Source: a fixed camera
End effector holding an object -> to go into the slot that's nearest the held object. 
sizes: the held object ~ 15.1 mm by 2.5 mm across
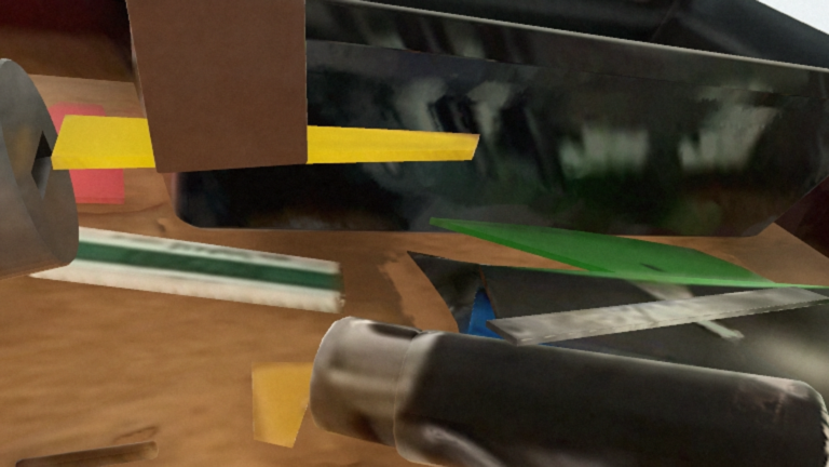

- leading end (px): (59, 140)
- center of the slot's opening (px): (42, 163)
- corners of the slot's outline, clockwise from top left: (42, 130), (53, 155), (43, 200), (30, 173)
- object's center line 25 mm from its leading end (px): (197, 143)
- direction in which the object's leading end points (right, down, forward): [-0.97, 0.02, -0.25]
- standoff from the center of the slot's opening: 4.3 mm
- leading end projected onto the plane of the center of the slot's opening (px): (35, 145)
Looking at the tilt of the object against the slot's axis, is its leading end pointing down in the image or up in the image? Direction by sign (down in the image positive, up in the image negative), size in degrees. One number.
-13
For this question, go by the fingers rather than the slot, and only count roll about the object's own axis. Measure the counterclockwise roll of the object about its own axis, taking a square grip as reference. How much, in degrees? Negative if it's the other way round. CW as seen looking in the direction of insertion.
6
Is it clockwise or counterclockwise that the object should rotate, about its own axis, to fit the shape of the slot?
clockwise
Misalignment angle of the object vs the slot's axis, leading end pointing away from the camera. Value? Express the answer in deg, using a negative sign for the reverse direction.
0
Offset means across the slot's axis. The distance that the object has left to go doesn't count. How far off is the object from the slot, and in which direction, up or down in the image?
3.6 mm up
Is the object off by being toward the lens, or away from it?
Toward the lens, 1.5 mm.
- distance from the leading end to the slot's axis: 3.9 mm
